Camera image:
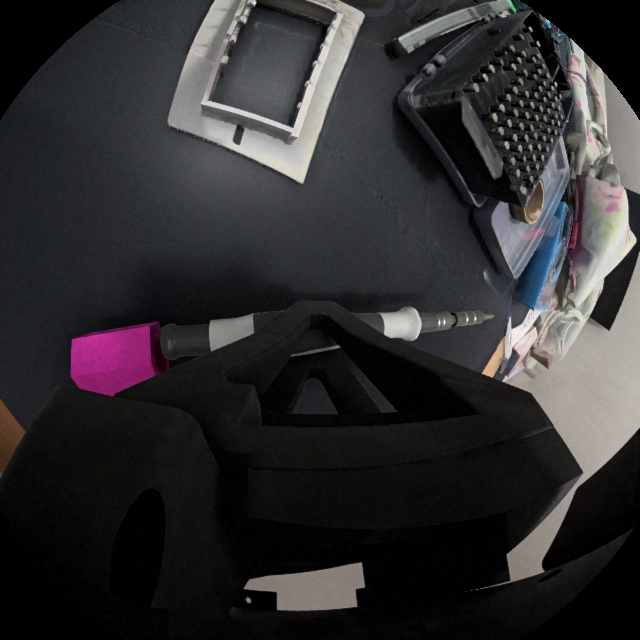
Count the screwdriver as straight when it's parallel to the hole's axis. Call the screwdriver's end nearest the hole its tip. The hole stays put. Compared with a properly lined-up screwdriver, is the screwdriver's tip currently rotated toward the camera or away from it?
The tip is rotated 5° away from the camera.
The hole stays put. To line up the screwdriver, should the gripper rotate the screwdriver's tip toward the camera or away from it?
Rotate the tip 5° toward the camera.
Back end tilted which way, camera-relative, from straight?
Toward the camera.
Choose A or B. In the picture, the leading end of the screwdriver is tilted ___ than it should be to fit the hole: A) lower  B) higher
B
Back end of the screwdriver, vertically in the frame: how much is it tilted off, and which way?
5°, down
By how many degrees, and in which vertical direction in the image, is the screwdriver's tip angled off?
5° up
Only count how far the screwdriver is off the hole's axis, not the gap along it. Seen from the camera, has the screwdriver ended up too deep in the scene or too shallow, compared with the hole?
Too shallow
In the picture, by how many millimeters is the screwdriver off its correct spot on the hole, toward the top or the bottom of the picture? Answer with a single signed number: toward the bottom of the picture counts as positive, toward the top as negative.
-5 mm
